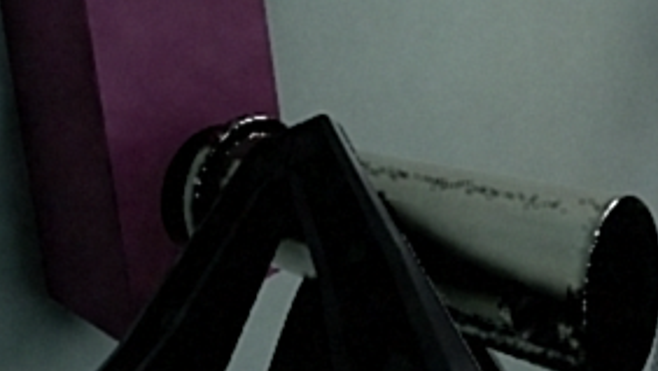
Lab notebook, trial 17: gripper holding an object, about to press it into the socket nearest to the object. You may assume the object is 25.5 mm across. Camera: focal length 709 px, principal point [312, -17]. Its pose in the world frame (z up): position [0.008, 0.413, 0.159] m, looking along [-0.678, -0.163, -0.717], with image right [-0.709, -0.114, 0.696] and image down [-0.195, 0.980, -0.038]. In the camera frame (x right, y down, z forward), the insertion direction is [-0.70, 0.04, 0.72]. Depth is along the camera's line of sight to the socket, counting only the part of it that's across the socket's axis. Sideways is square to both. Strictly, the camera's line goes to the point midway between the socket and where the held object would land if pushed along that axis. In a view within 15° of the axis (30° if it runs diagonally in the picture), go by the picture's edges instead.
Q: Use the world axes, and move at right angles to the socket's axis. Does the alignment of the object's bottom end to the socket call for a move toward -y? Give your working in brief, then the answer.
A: Move toward the bottom of the picture ≈ 1.4 mm, along [0.20, 0.98, 0.00]
Move away from the viewer ≈ 12.7 mm, along [-0.98, 0.20, 0.00]
y: 1.4 × 0.98 + 12.7 × 0.2 = 3.9 mm
So: No
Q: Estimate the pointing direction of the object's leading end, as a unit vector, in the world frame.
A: [-0.01, 0.00, -1.00]
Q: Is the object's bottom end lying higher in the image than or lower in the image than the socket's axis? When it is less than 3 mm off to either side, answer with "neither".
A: neither
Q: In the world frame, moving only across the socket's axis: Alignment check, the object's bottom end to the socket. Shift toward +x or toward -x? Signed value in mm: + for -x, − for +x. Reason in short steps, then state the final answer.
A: Move toward the bottom of the picture ≈ 1.4 mm, along [0.20, 0.98, 0.00]
Move away from the viewer ≈ 12.7 mm, along [-0.98, 0.20, 0.00]
x: 1.4 × 0.2 + 12.7 × -0.98 = -12.2 mm
So: +12.2
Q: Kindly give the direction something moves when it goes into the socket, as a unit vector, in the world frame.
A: [0.00, 0.00, -1.00]
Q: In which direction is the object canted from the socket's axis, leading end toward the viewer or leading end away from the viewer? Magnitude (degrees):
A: 0 deg
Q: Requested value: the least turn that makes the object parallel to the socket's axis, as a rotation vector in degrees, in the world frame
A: [0, 0, 0]
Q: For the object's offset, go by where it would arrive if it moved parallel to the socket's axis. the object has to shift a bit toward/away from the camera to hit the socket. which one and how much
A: away, 12.7 mm
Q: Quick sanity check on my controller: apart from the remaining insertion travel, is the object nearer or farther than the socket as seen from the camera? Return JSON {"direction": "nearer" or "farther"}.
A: {"direction": "nearer"}
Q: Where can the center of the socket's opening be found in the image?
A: [217, 190]
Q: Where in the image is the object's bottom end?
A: [245, 190]
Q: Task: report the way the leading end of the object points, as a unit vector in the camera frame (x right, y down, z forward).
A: [-0.69, 0.04, 0.72]
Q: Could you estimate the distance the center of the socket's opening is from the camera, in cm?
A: 15.3 cm
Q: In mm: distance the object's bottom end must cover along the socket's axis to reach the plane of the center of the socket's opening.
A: 23.3 mm
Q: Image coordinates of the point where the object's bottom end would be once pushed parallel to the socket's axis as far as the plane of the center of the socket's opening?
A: [169, 169]
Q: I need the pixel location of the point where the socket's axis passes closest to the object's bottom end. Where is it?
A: [294, 212]
